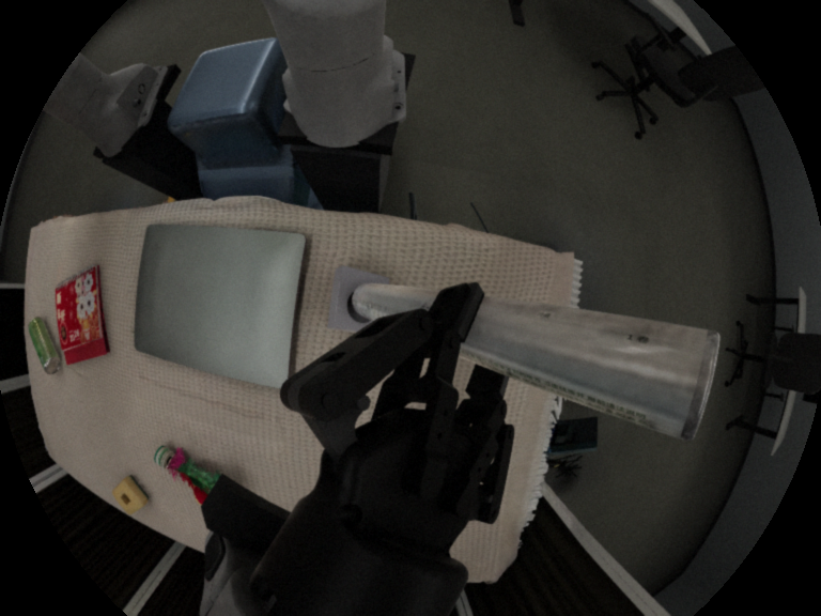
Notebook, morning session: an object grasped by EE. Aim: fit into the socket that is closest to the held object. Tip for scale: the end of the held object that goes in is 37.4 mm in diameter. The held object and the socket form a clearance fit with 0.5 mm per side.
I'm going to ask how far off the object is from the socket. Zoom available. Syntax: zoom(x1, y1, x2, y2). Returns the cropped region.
zoom(330, 230, 450, 350)
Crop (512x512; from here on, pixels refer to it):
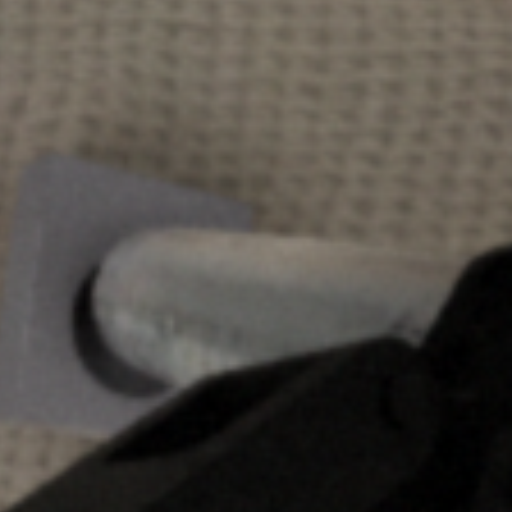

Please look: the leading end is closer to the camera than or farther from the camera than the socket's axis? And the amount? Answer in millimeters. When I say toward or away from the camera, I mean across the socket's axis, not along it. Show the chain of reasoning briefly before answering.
Leading end at (158,298), socket at (138,325)
Gap along the axis ≈ 8.4 mm
Pushed straight in, it lands at (144,302)
Its miss has a component of 12.1 px farther from the camera
Scale that way ≈ 3.35 px/mm
Offset = 12.1 / 3.35 = 3.6 mm
Final answer: 3.6 mm farther

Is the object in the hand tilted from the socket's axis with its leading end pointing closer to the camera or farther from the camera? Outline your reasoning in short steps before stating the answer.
Leading end at (158,298)
50 mm back along its center line: (237,319)
If it were straight, that would be at (259,268)
The difference has a component of 30.8 px closer to the camera
At about 3.78 px/mm, that's 30.8 / 3.78 = 8.1 mm
Its rear end leans asin(8.1 / 50) = 9° that way, so its leading end points farther from the camera
Final answer: farther

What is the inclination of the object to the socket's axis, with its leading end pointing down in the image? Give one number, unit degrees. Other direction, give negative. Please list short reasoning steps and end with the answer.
Leading end at (158,298)
50 mm back along its center line: (237,319)
If it were straight, that would be at (259,268)
The difference has a component of 43.0 px down in the image
At about 4.47 px/mm, that's 43.0 / 4.47 = 9.6 mm
Its rear end leans asin(9.6 / 50) = 11° that way, so its leading end points up in the image
Final answer: -11

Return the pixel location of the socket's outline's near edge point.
(74,344)
